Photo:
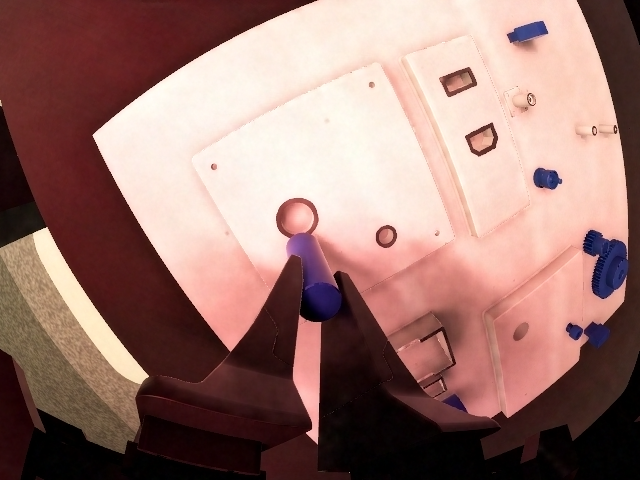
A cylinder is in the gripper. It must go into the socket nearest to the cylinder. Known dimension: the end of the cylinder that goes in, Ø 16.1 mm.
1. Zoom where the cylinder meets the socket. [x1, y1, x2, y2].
[200, 190, 350, 340]
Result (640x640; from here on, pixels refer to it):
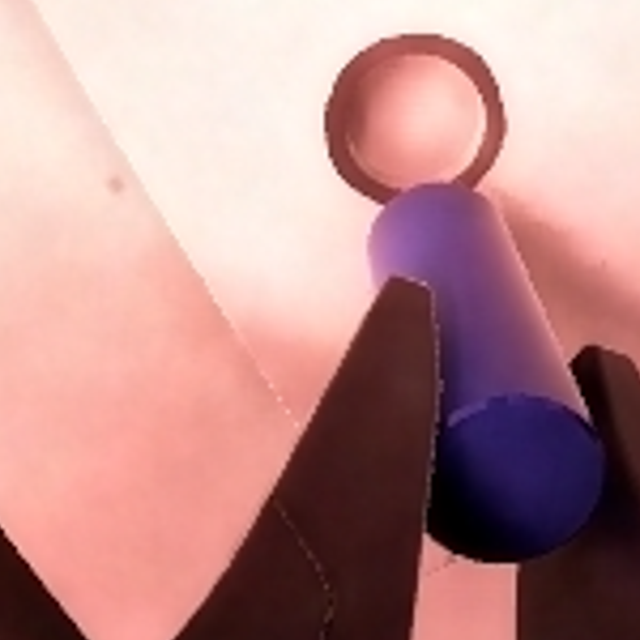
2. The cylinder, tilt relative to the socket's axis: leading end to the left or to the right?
left
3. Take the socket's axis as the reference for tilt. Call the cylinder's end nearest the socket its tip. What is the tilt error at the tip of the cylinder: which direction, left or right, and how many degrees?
Left, 2°
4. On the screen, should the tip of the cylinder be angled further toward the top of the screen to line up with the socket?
No
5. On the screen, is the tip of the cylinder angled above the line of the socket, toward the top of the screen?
Yes
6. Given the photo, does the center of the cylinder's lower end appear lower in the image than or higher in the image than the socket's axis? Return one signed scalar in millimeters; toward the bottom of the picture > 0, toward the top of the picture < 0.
11.4
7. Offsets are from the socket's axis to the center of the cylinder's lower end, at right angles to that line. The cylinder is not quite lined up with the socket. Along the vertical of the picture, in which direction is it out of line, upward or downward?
Downward
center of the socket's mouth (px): (415, 124)
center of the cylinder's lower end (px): (437, 246)
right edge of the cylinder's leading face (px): (507, 243)
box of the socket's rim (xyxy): [344, 53, 485, 192]
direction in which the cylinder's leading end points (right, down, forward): [-0.17, -0.35, 0.92]
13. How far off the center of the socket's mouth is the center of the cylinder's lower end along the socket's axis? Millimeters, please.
Hard to tell when looking along the axis: probably 0 to 17 mm. A side view would help.
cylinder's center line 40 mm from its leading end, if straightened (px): (471, 391)
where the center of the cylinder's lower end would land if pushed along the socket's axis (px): (430, 214)
